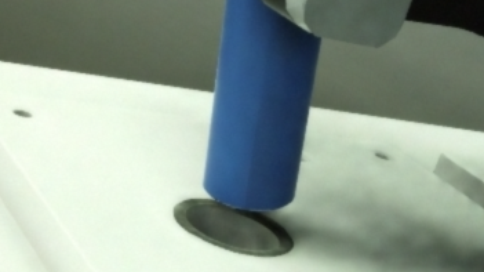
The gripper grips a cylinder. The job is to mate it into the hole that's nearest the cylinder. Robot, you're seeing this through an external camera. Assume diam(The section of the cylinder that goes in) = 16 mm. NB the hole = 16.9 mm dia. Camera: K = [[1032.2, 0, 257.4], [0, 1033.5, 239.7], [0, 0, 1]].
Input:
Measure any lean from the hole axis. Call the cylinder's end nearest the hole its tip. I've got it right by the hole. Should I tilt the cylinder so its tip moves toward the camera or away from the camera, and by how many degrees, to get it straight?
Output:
Tip toward the camera, 6°
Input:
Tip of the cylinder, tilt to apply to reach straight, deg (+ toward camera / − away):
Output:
6°
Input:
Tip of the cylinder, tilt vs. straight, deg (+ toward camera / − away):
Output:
-6°
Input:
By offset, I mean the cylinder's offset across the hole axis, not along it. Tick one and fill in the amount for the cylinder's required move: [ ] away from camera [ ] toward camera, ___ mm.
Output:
Toward camera, 3.5 mm
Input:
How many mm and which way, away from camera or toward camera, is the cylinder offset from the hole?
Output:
3.5 mm away from the camera.
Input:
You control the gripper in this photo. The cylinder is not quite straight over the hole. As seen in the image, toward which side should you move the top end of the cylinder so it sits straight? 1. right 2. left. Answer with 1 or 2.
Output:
1
